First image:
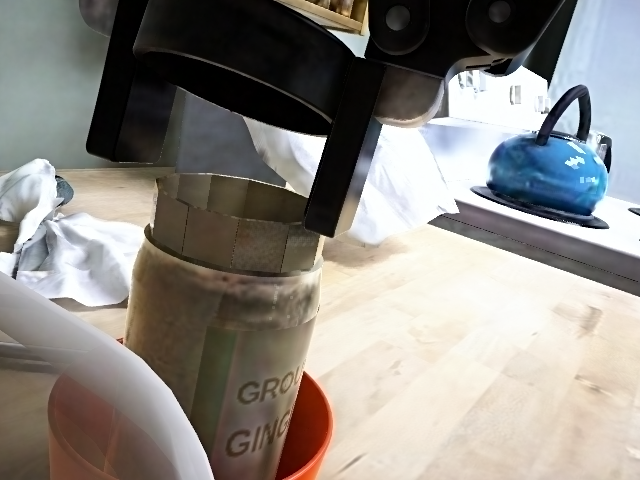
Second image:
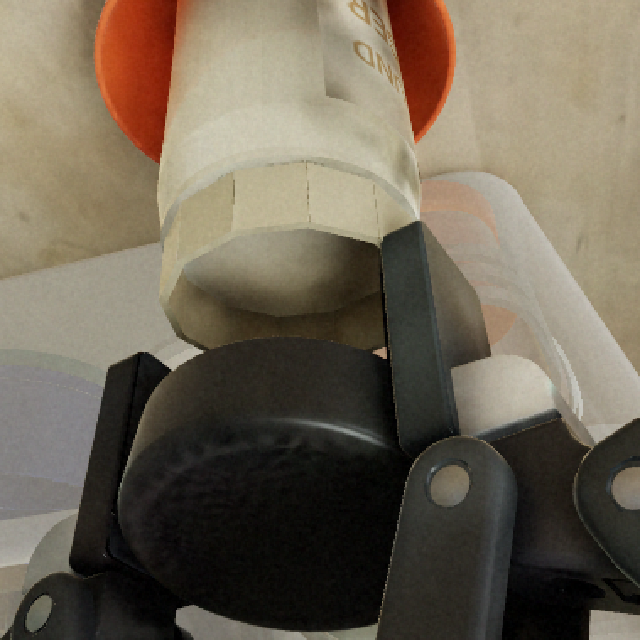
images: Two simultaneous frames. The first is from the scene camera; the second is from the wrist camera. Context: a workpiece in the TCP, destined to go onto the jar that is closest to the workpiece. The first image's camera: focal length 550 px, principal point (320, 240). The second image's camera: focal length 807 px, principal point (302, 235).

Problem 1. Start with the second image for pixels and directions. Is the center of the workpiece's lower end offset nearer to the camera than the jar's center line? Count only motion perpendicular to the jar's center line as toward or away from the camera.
no

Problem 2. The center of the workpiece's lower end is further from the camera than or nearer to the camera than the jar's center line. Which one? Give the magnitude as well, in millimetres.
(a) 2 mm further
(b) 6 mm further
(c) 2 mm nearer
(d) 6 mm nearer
b
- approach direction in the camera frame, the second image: [-0.03, -0.78, 0.63]
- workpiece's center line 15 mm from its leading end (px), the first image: (261, 36)

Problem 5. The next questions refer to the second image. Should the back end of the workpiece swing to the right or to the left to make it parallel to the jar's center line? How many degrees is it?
right, 5.9°

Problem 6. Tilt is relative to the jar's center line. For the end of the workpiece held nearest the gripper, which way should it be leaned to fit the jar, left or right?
right
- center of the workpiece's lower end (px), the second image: (299, 452)
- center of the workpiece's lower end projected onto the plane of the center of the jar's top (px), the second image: (294, 326)
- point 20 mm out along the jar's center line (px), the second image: (296, 418)
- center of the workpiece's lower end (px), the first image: (239, 100)
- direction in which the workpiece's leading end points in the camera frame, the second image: [0.07, -0.59, 0.80]
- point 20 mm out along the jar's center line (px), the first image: (259, 114)
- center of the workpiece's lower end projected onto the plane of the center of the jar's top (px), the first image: (223, 195)
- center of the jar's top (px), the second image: (293, 306)
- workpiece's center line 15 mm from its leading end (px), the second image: (290, 540)
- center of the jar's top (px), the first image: (244, 195)

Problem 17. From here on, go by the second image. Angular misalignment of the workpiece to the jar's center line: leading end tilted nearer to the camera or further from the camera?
further
